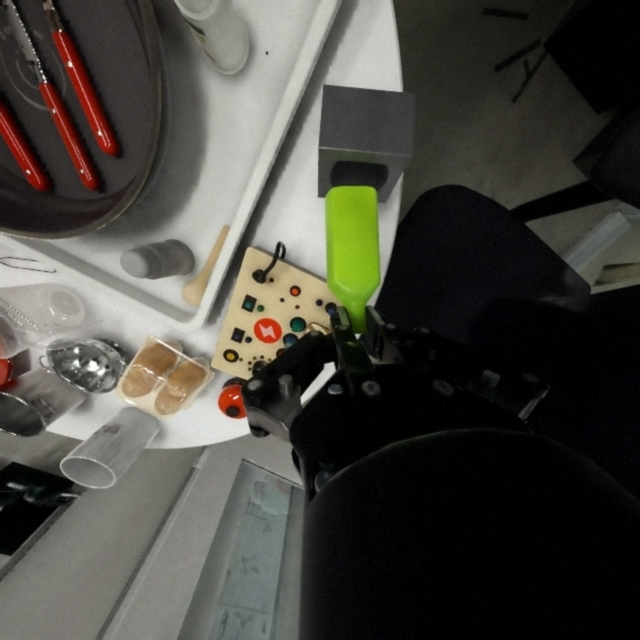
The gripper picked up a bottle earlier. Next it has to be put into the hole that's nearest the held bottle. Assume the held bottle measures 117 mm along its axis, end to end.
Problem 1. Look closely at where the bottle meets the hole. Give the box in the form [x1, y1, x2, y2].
[190, 130, 490, 430]
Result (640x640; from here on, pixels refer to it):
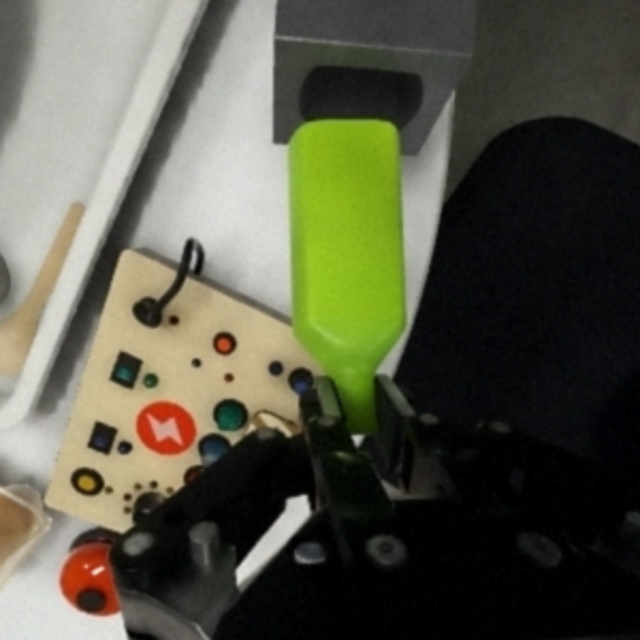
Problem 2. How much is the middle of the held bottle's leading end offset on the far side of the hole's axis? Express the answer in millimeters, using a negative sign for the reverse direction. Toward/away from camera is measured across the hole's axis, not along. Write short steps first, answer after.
Leading end at (342,146), hole at (359,102)
Gap along the axis ≈ 16.3 mm
Pushed straight in, it lands at (344,107)
Its miss has a component of 4.7 px farther from the camera
Scale that way ≈ 1.89 px/mm
Offset = 4.7 / 1.89 = 2.5 mm
=> 2.5
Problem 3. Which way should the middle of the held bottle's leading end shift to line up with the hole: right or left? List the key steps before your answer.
Leading end at (342,146), hole at (359,102)
Gap along the axis ≈ 16.3 mm
Pushed straight in, it lands at (344,107)
Its miss has a component of 14.2 px left
Scale that way ≈ 2.5 px/mm
Offset = 14.2 / 2.5 = 5.7 mm
=> right
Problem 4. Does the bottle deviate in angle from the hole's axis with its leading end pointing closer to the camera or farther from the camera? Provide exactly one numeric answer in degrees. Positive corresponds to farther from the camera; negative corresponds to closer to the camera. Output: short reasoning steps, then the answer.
If it were straight, the bottle would be seen about 55° from end-on
It's seen about 54° from end-on
Its back end leans 55 - 54 = 1° closer to the camera, so its leading end points farther from the camera
=> 1
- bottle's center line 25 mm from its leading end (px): (344,205)
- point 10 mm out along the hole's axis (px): (357,126)
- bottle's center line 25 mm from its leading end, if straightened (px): (337,205)
